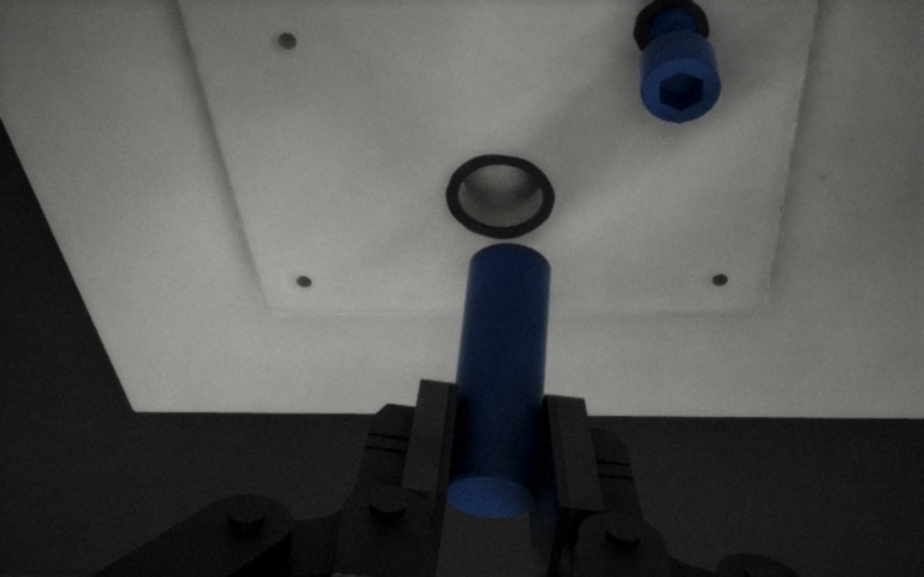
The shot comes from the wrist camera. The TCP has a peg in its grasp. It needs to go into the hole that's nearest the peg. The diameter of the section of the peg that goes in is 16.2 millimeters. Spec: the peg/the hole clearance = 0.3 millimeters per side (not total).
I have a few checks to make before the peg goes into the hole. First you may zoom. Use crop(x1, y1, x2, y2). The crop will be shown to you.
crop(180, 0, 730, 550)
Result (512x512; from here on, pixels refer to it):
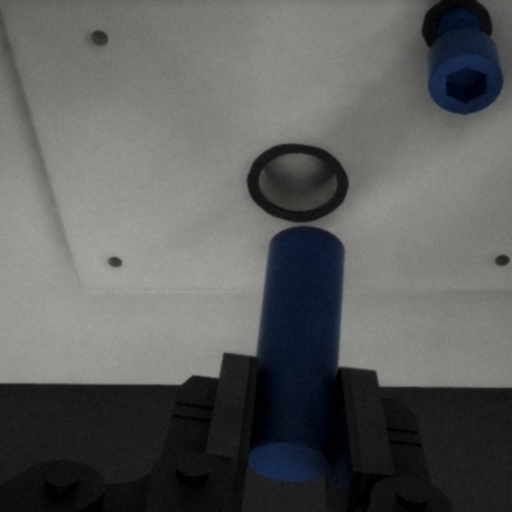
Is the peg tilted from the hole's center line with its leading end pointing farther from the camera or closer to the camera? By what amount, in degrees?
Closer, 7°
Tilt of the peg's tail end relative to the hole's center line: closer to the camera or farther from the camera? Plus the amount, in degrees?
Farther, 7°
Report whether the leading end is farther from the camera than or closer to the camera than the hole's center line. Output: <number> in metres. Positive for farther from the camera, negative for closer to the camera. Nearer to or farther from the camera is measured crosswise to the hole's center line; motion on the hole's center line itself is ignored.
0.0057
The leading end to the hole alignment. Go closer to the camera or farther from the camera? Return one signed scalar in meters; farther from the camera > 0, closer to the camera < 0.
-0.0057
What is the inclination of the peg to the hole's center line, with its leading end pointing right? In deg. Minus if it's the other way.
1
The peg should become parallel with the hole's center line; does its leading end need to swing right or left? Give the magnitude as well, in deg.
Left, 1°
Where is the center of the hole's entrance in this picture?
(297, 184)
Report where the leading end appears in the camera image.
(306, 249)
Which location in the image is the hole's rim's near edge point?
(299, 153)
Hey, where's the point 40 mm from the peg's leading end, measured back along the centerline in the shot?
(292, 415)
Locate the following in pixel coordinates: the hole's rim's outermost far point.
(296, 214)
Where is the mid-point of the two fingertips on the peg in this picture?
(292, 424)
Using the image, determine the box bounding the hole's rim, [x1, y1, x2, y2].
[258, 154, 336, 213]
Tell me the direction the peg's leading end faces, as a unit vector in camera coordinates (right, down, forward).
[0.09, -0.79, 0.61]
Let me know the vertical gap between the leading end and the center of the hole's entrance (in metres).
0.0142 m
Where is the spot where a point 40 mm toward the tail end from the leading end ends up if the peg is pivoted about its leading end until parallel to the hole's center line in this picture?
(298, 399)
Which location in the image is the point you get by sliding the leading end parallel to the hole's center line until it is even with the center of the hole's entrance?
(309, 204)
